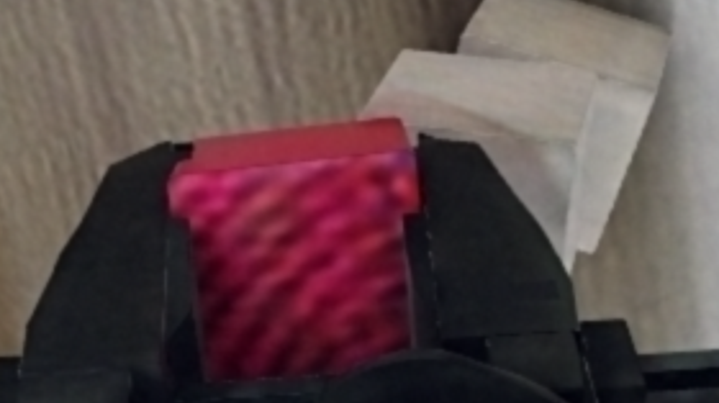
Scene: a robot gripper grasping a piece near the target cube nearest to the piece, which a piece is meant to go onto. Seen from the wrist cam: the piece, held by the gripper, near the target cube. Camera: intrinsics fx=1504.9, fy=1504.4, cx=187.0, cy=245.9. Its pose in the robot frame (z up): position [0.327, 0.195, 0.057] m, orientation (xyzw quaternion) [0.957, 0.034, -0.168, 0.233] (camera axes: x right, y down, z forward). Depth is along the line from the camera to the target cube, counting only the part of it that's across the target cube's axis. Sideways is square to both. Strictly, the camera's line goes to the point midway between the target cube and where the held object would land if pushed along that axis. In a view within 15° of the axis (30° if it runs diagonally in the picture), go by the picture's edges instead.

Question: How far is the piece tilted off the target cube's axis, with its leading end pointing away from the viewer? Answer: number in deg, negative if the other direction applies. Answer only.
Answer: +19
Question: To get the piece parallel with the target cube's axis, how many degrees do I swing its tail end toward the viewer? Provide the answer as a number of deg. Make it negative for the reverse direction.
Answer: -19
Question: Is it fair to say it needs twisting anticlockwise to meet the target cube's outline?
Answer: No
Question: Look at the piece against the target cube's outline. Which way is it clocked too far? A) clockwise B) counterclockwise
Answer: B
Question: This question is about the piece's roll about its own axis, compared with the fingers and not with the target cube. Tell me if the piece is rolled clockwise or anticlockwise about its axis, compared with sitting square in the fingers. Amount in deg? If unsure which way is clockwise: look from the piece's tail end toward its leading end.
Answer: Anticlockwise, 2 degrees
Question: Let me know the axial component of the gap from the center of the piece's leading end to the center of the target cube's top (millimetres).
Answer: 13 mm
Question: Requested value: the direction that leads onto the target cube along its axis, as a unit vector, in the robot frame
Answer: [0.00, 0.00, -1.00]
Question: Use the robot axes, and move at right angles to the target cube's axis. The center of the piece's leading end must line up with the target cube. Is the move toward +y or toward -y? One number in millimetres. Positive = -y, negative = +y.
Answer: +3
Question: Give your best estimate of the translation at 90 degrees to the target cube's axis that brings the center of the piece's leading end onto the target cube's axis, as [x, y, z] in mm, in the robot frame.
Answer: [18.0, -2.8, 0.0]
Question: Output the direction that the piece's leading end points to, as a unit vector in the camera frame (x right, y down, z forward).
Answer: [0.09, -0.23, 0.97]
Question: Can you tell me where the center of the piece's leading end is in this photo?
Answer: (306, 232)
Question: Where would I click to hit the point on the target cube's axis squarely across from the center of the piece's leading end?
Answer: (437, 270)
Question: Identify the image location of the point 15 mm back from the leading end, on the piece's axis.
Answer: (305, 258)
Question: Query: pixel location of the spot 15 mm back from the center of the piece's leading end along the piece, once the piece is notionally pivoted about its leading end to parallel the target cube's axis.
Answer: (274, 282)
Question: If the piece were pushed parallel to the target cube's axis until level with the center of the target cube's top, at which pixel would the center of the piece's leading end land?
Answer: (331, 193)
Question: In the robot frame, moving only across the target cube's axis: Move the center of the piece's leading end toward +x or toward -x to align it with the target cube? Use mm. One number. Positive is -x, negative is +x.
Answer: -18
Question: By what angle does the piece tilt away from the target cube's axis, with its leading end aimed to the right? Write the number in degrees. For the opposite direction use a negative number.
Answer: -8
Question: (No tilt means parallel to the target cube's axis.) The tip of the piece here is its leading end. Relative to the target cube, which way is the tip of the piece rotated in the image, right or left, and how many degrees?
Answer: Left, 8 degrees
